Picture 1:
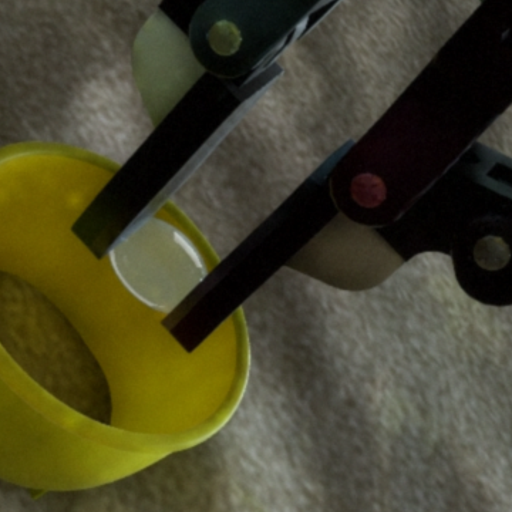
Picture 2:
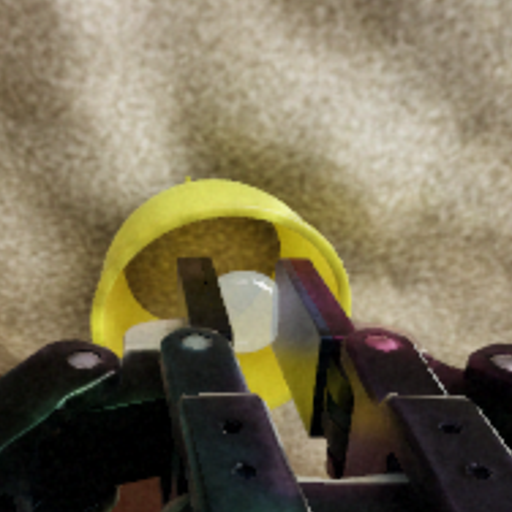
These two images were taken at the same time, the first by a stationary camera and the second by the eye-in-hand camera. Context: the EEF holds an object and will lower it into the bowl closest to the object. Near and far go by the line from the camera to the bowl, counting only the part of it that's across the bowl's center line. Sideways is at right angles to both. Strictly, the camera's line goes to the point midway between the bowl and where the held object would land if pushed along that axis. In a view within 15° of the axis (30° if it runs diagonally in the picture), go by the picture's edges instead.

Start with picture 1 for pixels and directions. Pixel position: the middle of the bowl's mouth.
(106, 286)
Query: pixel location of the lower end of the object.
(146, 276)
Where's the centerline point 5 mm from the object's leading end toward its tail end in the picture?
(165, 257)
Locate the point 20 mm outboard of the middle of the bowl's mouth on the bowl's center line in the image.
(177, 218)
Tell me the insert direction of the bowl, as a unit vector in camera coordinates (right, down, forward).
[-0.52, 0.49, 0.70]
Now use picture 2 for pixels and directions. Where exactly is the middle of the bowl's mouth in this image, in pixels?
(221, 323)
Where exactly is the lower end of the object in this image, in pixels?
(239, 305)
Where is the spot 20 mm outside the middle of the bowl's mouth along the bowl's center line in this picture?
(238, 377)
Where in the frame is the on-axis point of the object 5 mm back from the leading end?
(243, 315)
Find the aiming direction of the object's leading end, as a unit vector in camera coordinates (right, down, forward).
[-0.01, -0.36, 0.93]
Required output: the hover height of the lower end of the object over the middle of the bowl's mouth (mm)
2
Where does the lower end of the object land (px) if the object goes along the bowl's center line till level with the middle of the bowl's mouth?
(237, 299)
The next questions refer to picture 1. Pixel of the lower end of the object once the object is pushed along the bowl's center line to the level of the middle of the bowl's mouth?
(138, 284)
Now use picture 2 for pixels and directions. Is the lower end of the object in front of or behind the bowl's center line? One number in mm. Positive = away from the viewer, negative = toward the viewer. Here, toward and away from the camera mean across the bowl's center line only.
-5
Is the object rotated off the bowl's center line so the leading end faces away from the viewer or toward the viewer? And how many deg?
8° away
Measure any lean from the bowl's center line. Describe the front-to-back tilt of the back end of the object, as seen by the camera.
Leaning toward the camera
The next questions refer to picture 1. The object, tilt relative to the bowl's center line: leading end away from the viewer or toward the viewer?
Toward
